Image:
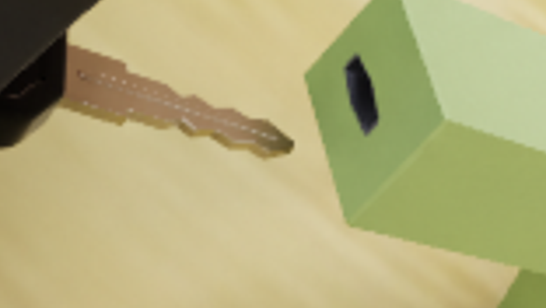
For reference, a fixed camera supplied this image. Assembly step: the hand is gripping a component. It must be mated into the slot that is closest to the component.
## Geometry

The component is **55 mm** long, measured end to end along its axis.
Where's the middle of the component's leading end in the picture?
(291, 148)
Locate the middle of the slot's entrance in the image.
(361, 93)
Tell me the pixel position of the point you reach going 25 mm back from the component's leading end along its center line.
(52, 71)
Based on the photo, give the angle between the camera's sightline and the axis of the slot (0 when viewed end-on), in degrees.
56°
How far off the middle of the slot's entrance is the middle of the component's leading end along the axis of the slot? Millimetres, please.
2.7 mm
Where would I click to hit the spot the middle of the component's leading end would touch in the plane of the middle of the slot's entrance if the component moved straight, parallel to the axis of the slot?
(313, 154)
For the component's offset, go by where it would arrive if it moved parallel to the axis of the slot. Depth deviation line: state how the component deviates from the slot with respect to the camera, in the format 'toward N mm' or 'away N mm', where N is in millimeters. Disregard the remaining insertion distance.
away 4.8 mm
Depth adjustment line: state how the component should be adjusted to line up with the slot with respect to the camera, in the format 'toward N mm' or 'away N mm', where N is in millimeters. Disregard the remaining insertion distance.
toward 4.8 mm
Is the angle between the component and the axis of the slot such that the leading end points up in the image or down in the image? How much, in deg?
Down, 2°
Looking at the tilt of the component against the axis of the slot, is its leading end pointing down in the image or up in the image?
Down
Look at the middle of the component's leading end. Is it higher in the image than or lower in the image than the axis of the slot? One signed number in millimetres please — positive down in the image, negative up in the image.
7.4
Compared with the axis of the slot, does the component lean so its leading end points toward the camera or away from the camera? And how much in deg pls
Toward, 9°
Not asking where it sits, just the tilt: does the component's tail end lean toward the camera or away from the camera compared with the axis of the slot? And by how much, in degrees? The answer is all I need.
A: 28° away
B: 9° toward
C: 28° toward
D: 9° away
D
